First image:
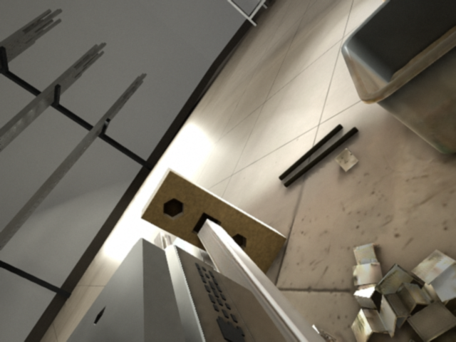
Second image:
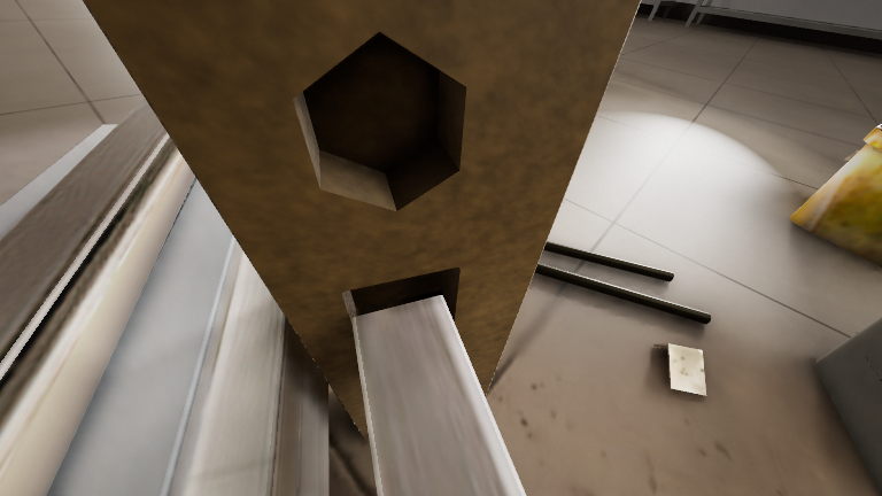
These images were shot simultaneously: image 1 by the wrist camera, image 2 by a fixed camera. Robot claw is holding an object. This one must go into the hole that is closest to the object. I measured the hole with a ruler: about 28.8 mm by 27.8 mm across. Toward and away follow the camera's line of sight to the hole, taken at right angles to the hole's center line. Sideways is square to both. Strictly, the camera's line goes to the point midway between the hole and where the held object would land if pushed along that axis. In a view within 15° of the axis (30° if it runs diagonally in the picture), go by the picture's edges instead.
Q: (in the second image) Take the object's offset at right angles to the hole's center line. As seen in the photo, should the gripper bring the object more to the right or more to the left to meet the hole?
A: It should bring it more to the right.
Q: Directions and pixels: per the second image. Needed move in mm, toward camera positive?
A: 5.1 mm
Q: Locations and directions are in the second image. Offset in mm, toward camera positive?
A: -5.1 mm
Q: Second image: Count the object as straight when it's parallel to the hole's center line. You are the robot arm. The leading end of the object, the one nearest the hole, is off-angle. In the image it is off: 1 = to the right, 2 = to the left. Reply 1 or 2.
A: 2
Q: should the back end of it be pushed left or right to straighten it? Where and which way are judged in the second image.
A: left
